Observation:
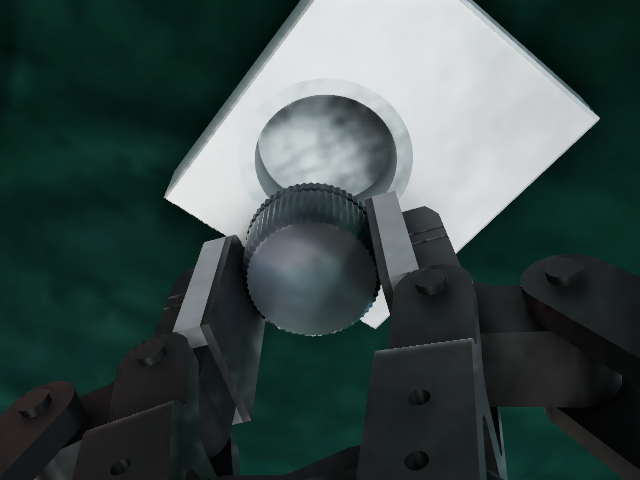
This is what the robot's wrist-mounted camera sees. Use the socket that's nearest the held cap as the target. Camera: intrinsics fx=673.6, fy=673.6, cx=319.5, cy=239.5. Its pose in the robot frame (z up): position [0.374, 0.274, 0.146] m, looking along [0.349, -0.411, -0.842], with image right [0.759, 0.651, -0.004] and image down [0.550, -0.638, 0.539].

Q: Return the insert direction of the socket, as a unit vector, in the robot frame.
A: [0.00, 0.00, -1.00]
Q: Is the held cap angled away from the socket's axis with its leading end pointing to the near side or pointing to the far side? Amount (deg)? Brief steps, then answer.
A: If it were straight, the held cap would be seen about 33° from end-on
It's seen about 26° from end-on
Its tail end leans 33 - 26 = 7° to the near side, so its leading end points to the far side
Answer: far side, 7°
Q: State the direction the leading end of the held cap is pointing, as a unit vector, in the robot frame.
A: [0.07, -0.09, -0.99]
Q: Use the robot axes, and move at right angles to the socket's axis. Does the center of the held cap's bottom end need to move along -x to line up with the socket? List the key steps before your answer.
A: Move right ≈ 2.7 mm, along [0.76, 0.64, 0.00]
Move to the far side ≈ -18.7 mm, along [0.64, -0.76, 0.00]
x: 2.7 × 0.76 + -18.7 × 0.64 = -9.9 mm
Answer: yes
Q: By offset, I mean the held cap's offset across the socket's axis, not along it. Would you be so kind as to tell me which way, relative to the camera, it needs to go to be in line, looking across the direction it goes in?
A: Toward the camera
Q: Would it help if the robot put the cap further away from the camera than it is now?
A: No
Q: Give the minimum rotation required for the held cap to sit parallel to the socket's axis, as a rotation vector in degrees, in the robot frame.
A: [5, 4, 0]
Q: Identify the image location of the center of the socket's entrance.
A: (325, 162)
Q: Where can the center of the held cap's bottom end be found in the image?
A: (312, 244)
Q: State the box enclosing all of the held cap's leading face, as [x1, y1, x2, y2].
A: [246, 182, 378, 300]
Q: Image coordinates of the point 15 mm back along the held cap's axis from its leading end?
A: (311, 276)
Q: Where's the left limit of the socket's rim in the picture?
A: (254, 162)
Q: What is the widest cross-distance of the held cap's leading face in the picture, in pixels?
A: 132 px
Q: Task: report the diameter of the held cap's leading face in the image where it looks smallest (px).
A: 118 px
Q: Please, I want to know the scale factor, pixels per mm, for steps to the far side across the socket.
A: 4.2
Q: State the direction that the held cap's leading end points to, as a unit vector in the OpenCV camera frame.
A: [0.00, -0.44, 0.90]
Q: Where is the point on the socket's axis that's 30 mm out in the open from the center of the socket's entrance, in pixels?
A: (326, 237)
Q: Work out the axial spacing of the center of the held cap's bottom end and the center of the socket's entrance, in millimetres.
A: 3.5 mm
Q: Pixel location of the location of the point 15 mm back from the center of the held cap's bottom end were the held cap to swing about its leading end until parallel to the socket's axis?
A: (311, 283)
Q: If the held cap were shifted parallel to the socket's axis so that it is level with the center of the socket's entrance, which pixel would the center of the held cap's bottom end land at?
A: (312, 235)
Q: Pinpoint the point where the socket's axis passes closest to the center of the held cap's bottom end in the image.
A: (325, 170)
